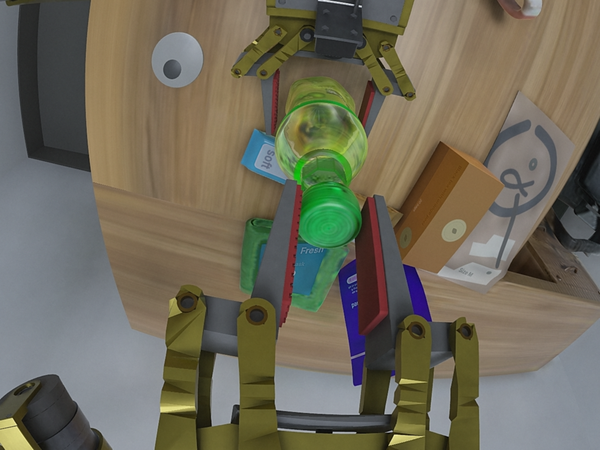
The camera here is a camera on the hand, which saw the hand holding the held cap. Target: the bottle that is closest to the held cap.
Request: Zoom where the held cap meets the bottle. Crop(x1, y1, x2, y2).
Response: crop(280, 150, 380, 250)
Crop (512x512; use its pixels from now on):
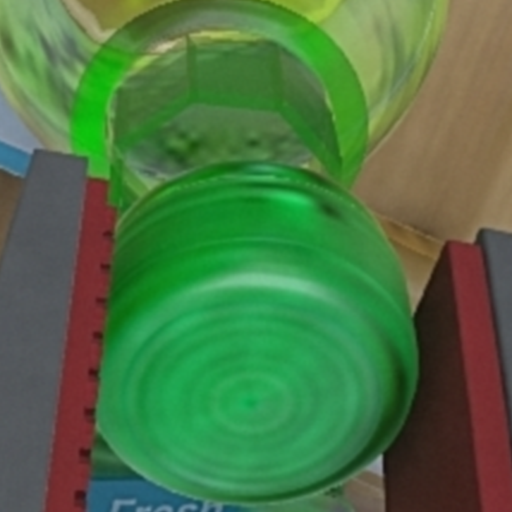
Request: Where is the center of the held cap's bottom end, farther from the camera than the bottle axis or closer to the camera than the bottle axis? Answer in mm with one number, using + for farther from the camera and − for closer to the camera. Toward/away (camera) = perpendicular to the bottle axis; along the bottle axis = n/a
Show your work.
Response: Leading end at [247, 281], bottle at [222, 197]
Gap along the axis ≈ 9.8 mm
Pushed straight on, it lands at [243, 228]
Its miss has a component of 31.8 px farther from the camera
Scale that way ≈ 8.65 px/mm
Offset = 31.8 / 8.65 = 3.7 mm
=> 3.7
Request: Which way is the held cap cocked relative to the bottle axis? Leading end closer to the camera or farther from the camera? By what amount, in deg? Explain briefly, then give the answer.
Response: If it were straight, the held cap would be seen about 33° from end-on
It's seen about 38° from end-on
Its tail end leans 38 - 33 = 5° farther from the camera, so its leading end points closer to the camera
=> Closer, 5 deg
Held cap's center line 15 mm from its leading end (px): [251, 386]
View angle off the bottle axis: 30 deg
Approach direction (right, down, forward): [0.04, -0.60, 0.80]
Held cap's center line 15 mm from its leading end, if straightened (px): [253, 374]
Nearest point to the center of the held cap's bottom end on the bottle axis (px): [225, 249]
